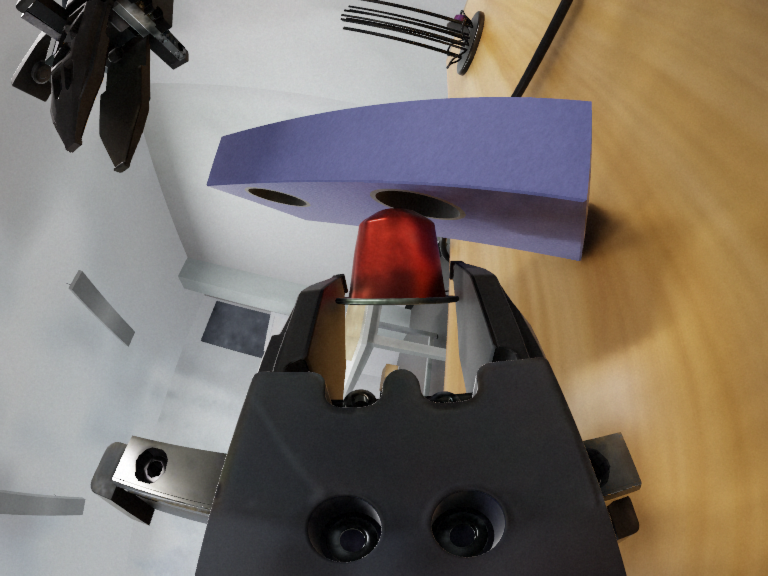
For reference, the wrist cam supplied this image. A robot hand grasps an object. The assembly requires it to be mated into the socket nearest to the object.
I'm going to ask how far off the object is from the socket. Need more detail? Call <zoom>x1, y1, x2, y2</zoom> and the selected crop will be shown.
<zoom>270, 170, 470, 370</zoom>
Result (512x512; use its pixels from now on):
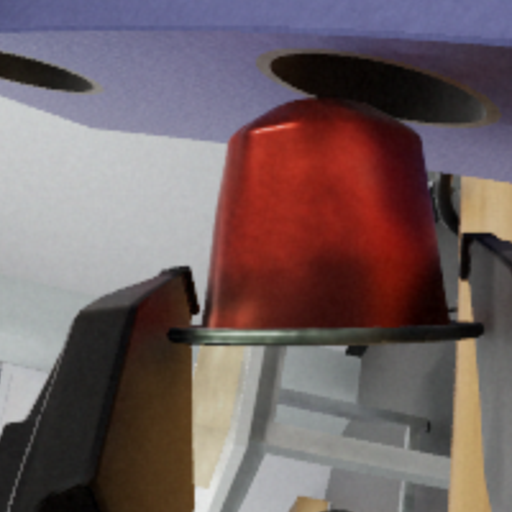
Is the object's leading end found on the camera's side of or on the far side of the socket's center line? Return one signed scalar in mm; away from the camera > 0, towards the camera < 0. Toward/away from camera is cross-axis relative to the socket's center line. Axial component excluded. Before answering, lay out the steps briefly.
Leading end at (321,108), socket at (377,91)
Gap along the axis ≈ 4.6 mm
Pushed straight in, it lands at (330,72)
Its miss has a component of 7.7 px towards the camera
Scale that way ≈ 1.94 px/mm
Offset = 7.7 / 1.94 = 4.0 mm
Answer: -4.0
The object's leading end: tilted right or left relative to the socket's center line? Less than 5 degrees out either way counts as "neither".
Left
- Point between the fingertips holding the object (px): (328,270)
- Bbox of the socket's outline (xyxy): [270, 53, 486, 123]
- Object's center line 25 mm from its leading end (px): (325,318)
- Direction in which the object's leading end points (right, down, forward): [-0.02, -1.00, 0.00]
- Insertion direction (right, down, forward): [0.22, -0.97, -0.02]
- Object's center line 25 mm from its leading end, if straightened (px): (274,312)
